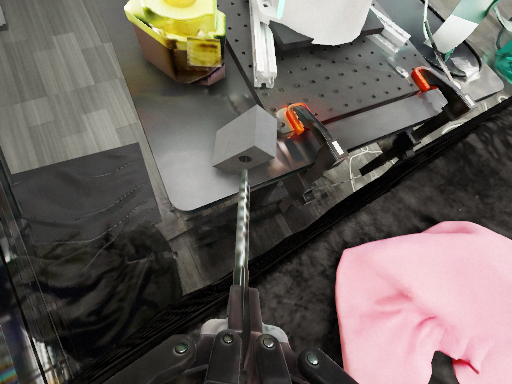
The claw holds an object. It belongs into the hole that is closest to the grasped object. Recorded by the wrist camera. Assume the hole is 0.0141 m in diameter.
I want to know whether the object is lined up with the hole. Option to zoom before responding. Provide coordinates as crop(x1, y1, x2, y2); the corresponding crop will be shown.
crop(190, 110, 290, 210)
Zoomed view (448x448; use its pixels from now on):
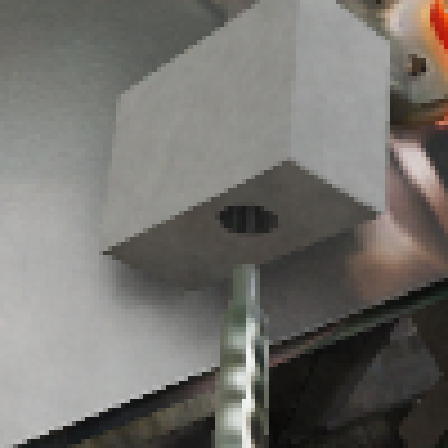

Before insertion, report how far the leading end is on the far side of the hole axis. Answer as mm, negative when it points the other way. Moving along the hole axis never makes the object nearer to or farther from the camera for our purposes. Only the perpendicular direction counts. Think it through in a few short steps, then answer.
Leading end at (246,273), hole at (248,220)
Gap along the axis ≈ 14.9 mm
Pushed straight in, it lands at (250,212)
Its miss has a component of 7.7 px nearer to the camera
Scale that way ≈ 2.15 px/mm
Offset = 7.7 / 2.15 = 3.6 mm
Final answer: -3.6

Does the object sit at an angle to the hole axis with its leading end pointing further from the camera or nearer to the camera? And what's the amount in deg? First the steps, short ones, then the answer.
If it were straight, the object would be seen about 65° from end-on
It's seen about 50° from end-on
Its back end leans 65 - 50 = 15° nearer to the camera, so its leading end points further from the camera
Final answer: further, 15°
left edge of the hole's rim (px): (216,217)
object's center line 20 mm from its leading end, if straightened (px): (239,359)
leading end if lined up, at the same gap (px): (243,280)
